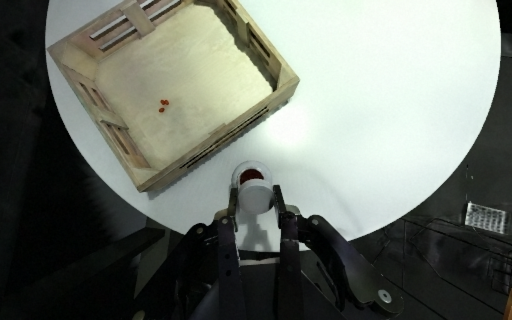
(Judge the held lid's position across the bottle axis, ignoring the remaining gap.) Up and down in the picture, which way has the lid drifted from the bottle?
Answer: Down
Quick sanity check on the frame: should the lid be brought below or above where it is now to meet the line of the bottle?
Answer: Above
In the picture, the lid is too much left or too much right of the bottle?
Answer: Too much right
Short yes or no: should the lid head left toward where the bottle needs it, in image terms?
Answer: Yes
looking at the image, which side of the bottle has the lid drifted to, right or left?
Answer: right
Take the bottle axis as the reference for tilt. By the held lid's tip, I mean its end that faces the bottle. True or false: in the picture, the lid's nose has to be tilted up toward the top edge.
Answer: False
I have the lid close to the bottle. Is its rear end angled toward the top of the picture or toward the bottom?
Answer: Bottom
